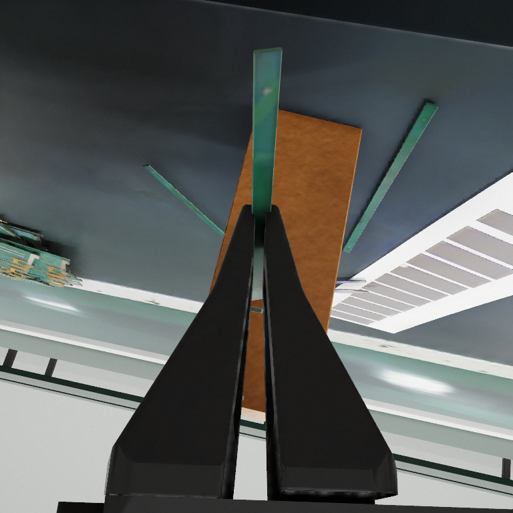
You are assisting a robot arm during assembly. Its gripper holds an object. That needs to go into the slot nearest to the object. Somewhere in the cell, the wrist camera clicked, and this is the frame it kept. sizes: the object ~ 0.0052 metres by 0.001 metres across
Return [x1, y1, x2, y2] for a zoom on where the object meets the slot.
[210, 240, 310, 340]
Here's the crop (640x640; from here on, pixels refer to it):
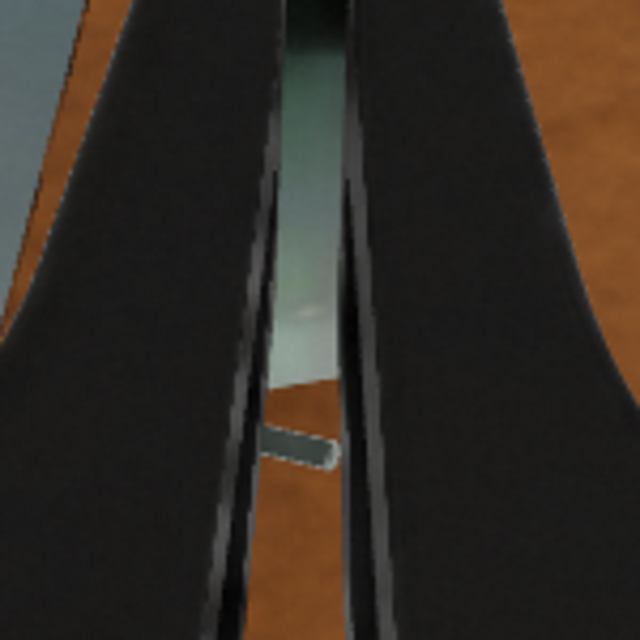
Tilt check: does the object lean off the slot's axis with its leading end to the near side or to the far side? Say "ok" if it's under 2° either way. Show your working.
Leading end at [306, 374]
30 mm back along its center line: [316, 124]
If it were straight, that would be at [359, 205]
The difference has a component of 67.2 px to the far side
At about 19.56 px/mm, that's 67.2 / 19.56 = 3.4 mm
Its rear end leans asin(3.4 / 30) = 7° that way, so its leading end points to the near side
Answer: near side
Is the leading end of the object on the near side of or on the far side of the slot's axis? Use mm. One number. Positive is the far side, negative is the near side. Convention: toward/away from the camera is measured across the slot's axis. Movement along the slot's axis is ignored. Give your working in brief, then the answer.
Leading end at [306, 374], slot at [286, 445]
Gap along the axis ≈ 16.1 mm
Pushed straight in, it lands at [284, 446]
Its miss has a component of 1.8 px to the near side
Scale that way ≈ 16.0 px/mm
Offset = 1.8 / 16.0 = 0.1 mm
Answer: -0.1
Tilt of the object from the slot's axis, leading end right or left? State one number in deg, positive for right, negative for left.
6
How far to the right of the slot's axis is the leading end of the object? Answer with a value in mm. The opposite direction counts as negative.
-0.1
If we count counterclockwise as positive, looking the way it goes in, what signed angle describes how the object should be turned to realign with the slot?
-23°
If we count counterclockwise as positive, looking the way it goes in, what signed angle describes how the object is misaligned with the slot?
23°
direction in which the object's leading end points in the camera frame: [-0.01, 0.47, 0.88]
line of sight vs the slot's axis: 15°
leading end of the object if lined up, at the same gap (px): [308, 373]
